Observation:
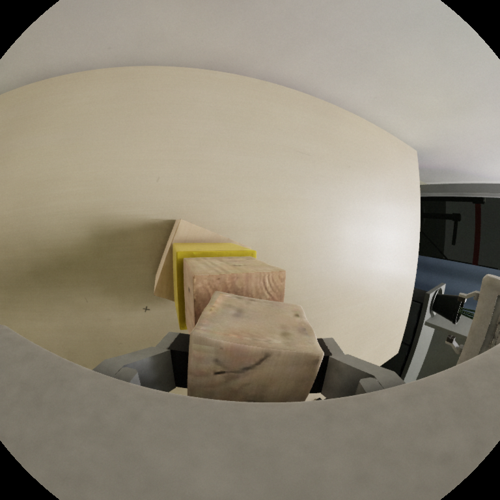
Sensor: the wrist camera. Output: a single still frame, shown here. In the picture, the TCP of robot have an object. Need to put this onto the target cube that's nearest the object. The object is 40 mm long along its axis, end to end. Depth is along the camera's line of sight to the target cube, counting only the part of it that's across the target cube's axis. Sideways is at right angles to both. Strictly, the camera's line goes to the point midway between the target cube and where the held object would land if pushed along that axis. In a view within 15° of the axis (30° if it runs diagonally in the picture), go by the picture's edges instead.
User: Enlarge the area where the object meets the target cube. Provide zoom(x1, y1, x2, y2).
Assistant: zoom(150, 180, 400, 430)
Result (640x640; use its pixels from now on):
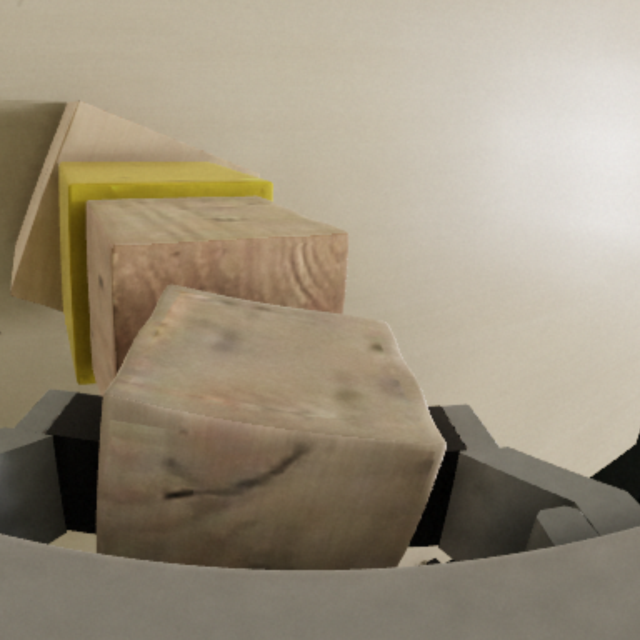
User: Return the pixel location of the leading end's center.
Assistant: (259, 398)
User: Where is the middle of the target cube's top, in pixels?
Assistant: (236, 356)
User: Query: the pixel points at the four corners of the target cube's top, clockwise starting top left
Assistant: (109, 243), (351, 230), (332, 434), (121, 473)
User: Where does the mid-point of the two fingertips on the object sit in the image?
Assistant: (257, 439)
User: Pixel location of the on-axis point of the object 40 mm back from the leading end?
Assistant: (250, 550)
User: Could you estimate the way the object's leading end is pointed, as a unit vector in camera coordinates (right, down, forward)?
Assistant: [0.03, -0.13, 0.99]
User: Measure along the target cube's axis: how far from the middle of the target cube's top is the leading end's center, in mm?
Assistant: 12 mm
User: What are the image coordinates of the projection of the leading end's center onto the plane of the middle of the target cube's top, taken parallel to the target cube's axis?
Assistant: (237, 372)
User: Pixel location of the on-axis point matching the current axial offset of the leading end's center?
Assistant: (259, 381)
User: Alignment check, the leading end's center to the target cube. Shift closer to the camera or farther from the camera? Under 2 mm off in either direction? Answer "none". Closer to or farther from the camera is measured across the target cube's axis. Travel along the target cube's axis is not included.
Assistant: closer
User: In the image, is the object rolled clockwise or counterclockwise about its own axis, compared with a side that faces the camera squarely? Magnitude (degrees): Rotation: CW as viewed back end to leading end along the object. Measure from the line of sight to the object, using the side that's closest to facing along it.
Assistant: clockwise, 7°
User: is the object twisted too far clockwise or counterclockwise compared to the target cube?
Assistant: clockwise
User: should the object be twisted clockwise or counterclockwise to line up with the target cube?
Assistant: counterclockwise
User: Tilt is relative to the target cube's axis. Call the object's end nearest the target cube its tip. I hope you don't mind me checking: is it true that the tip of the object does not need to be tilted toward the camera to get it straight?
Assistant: No
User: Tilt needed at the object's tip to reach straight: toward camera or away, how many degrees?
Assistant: Toward, 15°
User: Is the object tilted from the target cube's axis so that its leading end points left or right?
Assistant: right
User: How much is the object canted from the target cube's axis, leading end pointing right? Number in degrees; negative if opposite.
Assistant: 20
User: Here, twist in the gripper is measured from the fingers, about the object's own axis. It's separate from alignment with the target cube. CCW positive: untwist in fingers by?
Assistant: +8°
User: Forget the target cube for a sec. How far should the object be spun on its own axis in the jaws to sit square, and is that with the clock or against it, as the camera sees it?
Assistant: 8 degrees against the clock
